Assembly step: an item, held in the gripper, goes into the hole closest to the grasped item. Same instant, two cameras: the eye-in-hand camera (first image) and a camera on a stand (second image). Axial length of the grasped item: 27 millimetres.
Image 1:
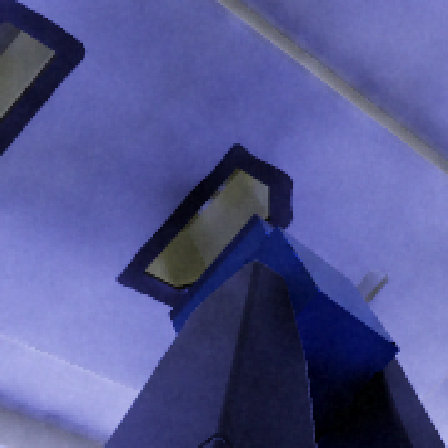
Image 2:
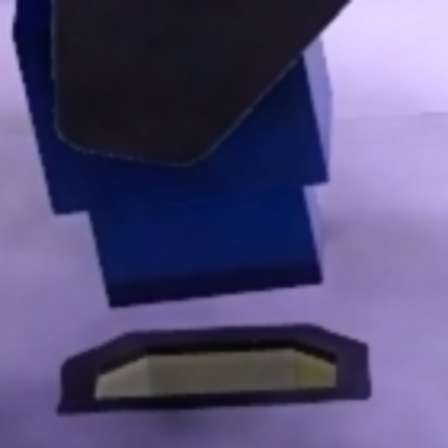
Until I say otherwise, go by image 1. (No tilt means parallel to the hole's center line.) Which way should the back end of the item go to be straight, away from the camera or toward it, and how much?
Away from the camera, 15 degrees.

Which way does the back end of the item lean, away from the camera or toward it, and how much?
Toward the camera, 15 degrees.

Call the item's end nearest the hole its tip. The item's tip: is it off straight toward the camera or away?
Away, by 15°.

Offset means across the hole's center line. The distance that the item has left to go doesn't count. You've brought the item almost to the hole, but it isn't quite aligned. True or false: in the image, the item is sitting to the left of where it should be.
True
